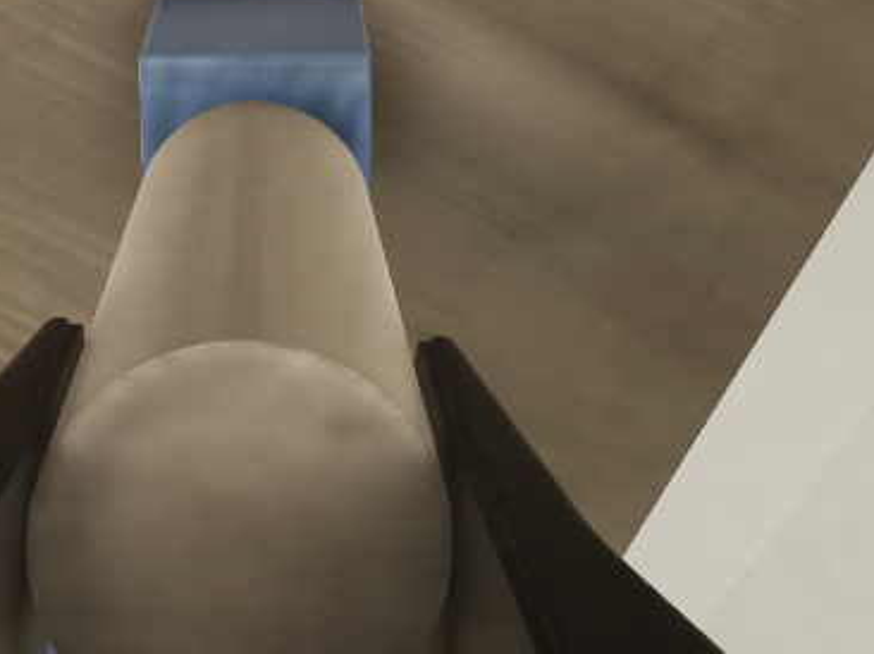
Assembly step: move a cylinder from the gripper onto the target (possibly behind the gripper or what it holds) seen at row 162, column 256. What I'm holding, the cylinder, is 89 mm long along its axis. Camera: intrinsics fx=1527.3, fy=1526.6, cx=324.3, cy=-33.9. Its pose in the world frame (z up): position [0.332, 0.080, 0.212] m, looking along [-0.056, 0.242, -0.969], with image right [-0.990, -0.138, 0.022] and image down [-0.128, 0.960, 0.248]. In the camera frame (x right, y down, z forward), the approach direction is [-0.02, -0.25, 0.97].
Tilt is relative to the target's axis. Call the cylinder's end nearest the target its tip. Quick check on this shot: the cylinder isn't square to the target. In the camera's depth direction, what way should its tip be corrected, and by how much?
Toward the camera, 9°
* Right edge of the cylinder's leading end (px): [369, 220]
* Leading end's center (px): [253, 214]
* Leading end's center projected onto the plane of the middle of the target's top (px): [254, 201]
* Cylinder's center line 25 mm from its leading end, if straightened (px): [248, 307]
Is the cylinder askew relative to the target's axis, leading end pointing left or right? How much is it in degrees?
0°
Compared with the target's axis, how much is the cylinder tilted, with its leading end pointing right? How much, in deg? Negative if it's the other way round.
0
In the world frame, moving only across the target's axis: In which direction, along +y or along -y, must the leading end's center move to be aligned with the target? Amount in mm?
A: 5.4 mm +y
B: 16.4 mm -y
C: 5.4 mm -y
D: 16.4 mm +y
C
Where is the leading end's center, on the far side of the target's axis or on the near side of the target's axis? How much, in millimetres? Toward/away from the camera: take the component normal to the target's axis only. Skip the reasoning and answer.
5.5 mm to the far side
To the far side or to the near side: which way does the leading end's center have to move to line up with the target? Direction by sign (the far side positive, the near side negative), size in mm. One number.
-5.5
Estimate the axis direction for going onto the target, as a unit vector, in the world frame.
[0.00, 0.00, -1.00]
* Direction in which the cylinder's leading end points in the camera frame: [-0.04, -0.09, 0.99]
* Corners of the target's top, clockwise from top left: [136, 55], [371, 52], [370, 264], [144, 267]
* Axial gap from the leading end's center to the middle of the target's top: 4.1 mm
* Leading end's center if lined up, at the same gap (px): [255, 174]
